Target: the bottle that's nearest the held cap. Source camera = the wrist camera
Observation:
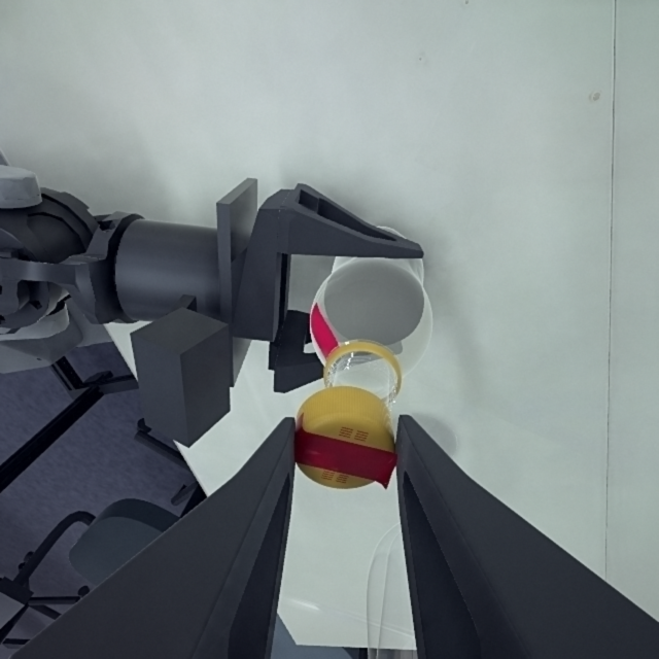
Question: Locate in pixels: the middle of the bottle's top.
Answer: (359, 399)
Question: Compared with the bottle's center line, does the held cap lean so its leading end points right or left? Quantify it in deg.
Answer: left, 8°
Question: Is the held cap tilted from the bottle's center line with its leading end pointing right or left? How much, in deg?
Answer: left, 8°
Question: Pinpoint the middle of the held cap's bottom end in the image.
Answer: (343, 424)
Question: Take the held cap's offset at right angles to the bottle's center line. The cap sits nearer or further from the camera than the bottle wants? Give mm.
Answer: Nearer, 8 mm.
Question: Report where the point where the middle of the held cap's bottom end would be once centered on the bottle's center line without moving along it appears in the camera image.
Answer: (351, 446)
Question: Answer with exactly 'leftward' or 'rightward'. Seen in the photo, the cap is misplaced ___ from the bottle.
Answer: leftward
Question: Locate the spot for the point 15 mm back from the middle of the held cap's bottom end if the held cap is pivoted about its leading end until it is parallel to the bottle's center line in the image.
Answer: (336, 462)
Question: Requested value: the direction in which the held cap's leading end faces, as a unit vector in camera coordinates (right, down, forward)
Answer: [0.02, -0.48, 0.88]
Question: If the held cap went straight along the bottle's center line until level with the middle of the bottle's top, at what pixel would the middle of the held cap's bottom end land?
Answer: (352, 380)
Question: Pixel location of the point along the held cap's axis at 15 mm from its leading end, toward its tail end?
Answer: (344, 462)
